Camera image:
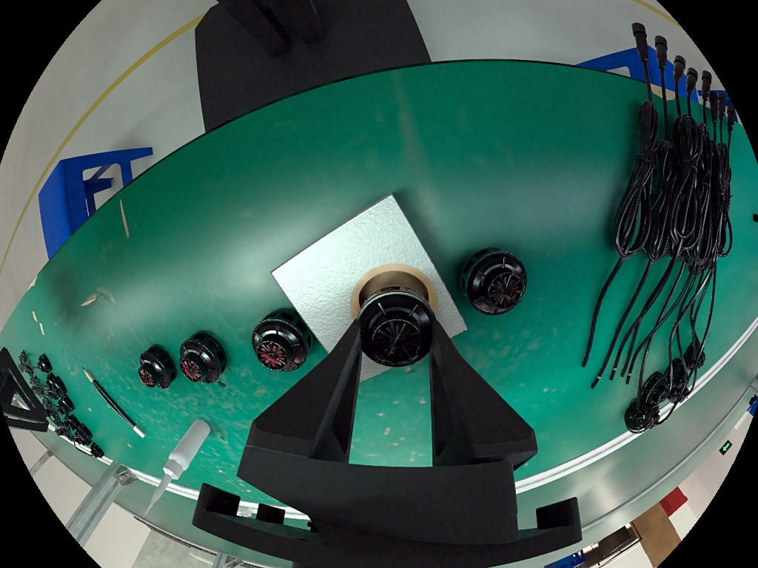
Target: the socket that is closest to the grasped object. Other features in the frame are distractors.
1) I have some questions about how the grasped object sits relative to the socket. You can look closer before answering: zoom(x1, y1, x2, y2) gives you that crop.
zoom(300, 250, 450, 400)
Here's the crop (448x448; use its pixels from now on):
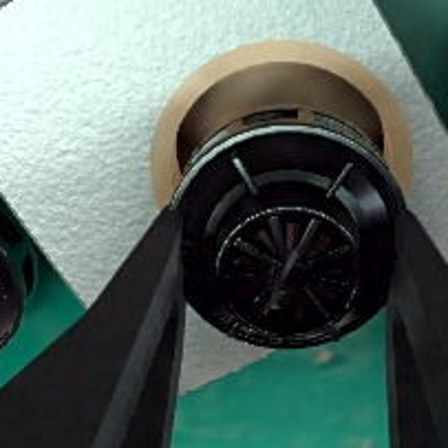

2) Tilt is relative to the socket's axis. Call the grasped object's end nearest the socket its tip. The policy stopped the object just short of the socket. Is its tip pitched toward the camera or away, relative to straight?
Its tip is pitched away from the camera.

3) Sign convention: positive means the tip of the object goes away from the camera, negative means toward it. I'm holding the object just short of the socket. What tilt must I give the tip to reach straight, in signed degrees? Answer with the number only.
-5

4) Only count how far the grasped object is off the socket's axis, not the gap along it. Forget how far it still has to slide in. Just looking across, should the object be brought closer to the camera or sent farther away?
closer

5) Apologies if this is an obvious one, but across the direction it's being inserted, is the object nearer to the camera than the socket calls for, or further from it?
further
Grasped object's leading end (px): (286, 212)
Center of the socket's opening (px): (281, 169)
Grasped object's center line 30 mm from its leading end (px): (289, 287)
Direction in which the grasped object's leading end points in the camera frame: [0.05, -0.22, 0.97]
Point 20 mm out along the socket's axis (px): (285, 219)
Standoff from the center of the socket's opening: 4.6 mm
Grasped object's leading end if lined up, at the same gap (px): (282, 179)
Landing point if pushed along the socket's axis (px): (285, 201)
